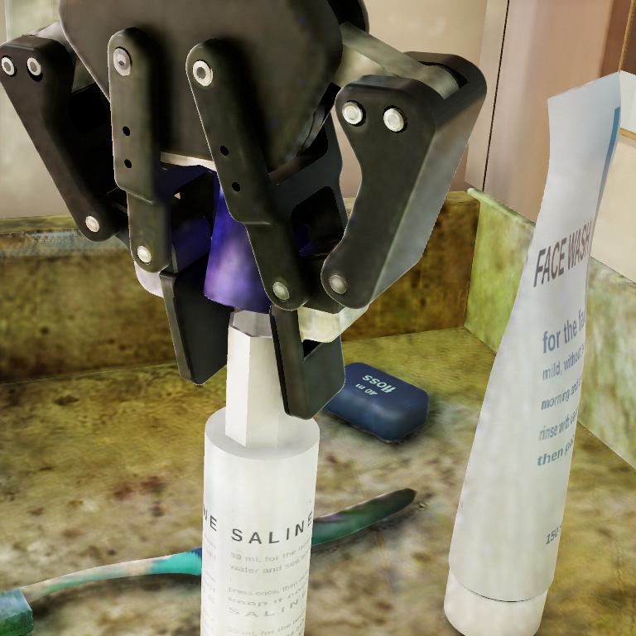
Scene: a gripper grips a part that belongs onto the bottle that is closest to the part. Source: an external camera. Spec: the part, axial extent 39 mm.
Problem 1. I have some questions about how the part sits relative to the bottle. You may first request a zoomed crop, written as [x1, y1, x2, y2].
[140, 180, 360, 400]
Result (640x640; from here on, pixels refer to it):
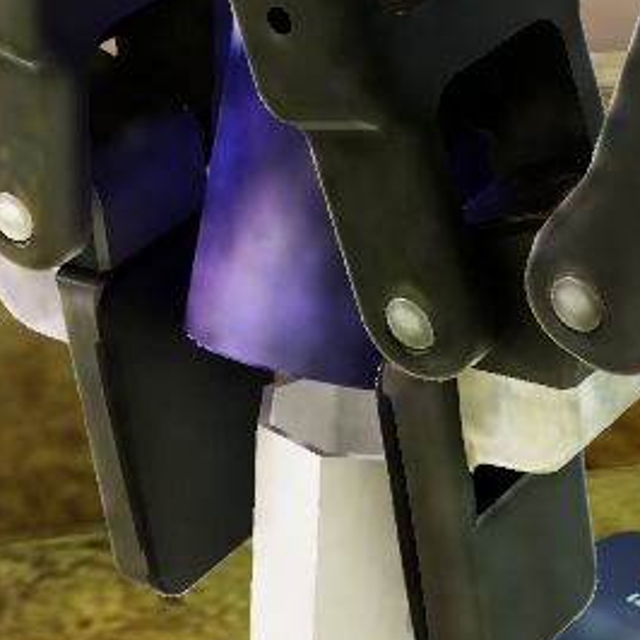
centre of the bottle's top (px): (371,411)
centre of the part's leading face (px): (361,357)
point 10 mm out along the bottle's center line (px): (375,319)
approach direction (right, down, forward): [-0.07, 0.91, 0.42]
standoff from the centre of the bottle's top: 6.6 mm
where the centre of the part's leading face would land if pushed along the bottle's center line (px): (358,418)
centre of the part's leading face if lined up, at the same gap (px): (374,350)
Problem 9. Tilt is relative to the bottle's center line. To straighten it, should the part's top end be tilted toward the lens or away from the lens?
Toward the lens, 14 degrees.
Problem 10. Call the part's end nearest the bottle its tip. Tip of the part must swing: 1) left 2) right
2
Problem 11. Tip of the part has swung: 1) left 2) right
1
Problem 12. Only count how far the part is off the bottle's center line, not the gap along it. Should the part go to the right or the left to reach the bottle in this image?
The right
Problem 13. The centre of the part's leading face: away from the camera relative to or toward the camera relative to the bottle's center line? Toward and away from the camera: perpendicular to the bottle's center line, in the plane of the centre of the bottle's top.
toward
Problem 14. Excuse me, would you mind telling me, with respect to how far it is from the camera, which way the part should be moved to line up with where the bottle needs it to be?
Farther from the camera
